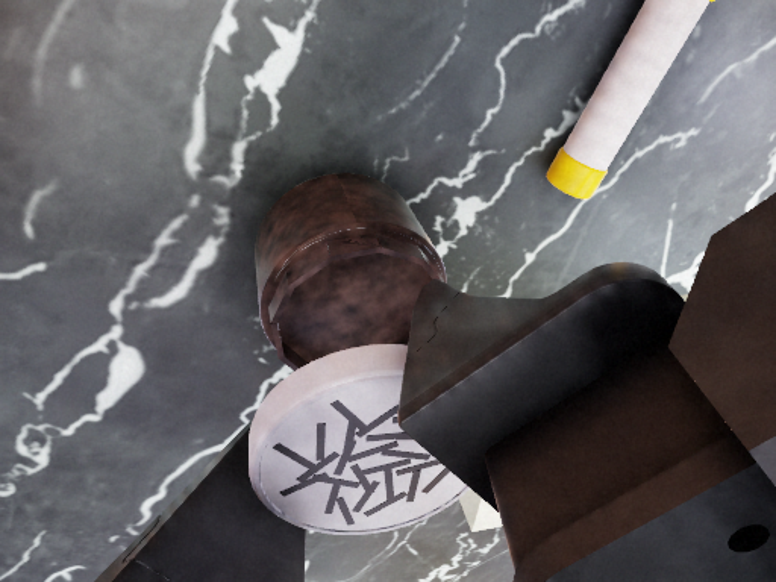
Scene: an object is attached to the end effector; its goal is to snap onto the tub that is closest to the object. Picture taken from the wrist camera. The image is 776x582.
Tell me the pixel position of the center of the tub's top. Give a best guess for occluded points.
(363, 324)
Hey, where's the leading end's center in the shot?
(370, 431)
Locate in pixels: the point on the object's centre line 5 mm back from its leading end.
(374, 451)
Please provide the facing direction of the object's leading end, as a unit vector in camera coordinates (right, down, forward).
[-0.16, -0.60, 0.78]
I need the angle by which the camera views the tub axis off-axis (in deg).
43°
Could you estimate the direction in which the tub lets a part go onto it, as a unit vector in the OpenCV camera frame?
[-0.24, -0.60, 0.76]
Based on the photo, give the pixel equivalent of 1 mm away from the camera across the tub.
3.2
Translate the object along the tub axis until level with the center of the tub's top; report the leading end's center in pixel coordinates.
(344, 341)
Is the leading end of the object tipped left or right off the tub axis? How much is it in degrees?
right, 4°
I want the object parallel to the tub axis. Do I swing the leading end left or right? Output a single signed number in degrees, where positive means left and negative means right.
4
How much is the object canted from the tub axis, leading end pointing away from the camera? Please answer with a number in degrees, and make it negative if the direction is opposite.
2
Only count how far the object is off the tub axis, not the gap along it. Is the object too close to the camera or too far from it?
Too far
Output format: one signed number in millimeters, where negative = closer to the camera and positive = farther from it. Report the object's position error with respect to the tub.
4
